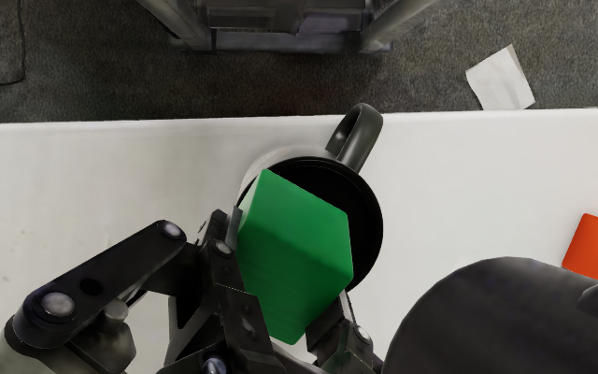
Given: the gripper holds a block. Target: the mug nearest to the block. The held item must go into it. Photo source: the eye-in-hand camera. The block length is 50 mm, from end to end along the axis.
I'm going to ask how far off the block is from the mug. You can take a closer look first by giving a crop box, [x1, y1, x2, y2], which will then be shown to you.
[150, 34, 490, 374]
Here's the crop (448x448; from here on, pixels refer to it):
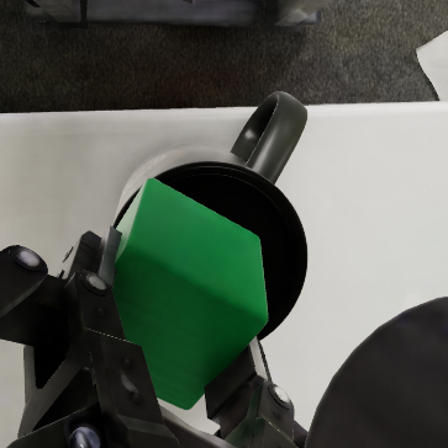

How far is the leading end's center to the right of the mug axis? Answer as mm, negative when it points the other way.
-12.8

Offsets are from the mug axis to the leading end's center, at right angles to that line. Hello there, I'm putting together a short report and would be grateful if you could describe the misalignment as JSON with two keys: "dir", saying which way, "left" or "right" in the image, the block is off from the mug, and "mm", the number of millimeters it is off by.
{"dir": "left", "mm": 12.8}

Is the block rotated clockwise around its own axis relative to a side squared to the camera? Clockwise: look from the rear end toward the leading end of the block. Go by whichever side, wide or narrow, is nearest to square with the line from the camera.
yes

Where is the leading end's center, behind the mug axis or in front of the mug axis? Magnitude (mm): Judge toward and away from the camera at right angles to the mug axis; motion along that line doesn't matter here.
in front, 12.1 mm

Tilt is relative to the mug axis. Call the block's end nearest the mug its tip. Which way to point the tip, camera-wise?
Away from the camera.

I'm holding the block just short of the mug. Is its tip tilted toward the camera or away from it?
Toward the camera.

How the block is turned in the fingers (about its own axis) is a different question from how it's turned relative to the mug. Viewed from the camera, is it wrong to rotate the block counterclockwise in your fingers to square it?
Yes

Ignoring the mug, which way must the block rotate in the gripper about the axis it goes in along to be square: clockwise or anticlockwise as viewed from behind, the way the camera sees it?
clockwise
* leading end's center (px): (174, 251)
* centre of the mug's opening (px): (208, 264)
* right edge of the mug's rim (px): (298, 245)
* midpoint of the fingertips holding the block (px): (166, 287)
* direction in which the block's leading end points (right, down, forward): [0.05, -0.47, 0.88]
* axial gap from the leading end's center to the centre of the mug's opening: 12.3 mm
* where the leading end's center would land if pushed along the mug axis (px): (173, 243)
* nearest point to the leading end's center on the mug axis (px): (211, 273)
